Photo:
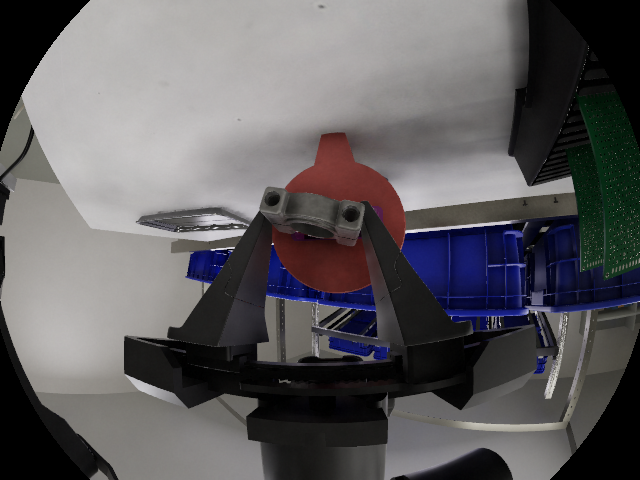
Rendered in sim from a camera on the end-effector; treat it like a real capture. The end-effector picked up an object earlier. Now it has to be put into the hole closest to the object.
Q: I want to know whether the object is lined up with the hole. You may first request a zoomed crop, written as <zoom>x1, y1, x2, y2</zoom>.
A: <zoom>250, 140, 460, 350</zoom>
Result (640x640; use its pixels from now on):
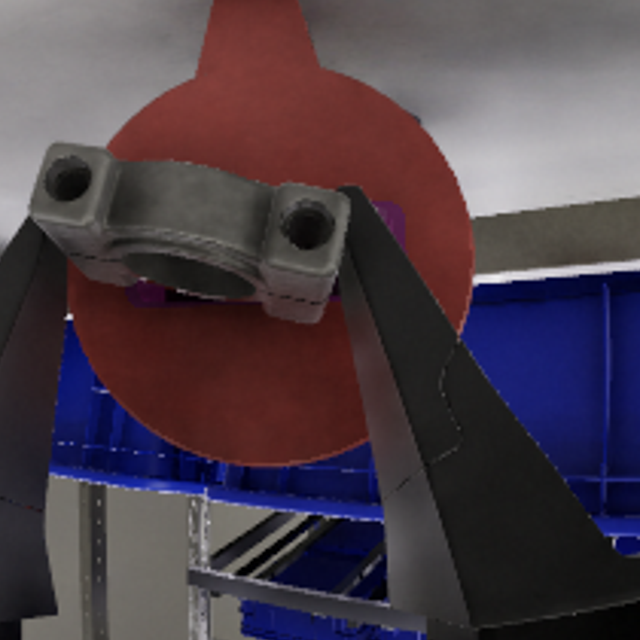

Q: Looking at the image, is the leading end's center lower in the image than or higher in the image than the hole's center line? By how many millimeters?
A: 3.7 mm lower

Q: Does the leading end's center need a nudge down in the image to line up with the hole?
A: No

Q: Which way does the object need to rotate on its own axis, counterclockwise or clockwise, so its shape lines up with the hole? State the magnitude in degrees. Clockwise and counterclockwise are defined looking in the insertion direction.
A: 13.2° counterclockwise

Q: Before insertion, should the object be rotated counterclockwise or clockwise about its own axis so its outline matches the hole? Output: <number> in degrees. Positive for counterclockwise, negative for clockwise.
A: 13.2

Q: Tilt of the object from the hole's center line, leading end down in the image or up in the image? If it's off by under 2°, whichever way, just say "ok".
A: Down

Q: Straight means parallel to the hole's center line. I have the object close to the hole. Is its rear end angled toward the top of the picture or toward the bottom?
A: Top

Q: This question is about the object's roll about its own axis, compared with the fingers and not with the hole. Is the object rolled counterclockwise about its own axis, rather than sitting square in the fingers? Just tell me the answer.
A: No

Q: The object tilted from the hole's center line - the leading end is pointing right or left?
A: Left

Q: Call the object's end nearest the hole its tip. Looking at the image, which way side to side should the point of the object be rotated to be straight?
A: Right
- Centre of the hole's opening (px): [263, 253]
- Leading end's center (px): [205, 271]
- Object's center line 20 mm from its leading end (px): [195, 239]
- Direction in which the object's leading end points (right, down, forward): [0.08, 0.22, 0.97]
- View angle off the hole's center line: 12.5°
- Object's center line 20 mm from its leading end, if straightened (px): [183, 252]
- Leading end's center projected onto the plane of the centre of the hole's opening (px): [207, 273]
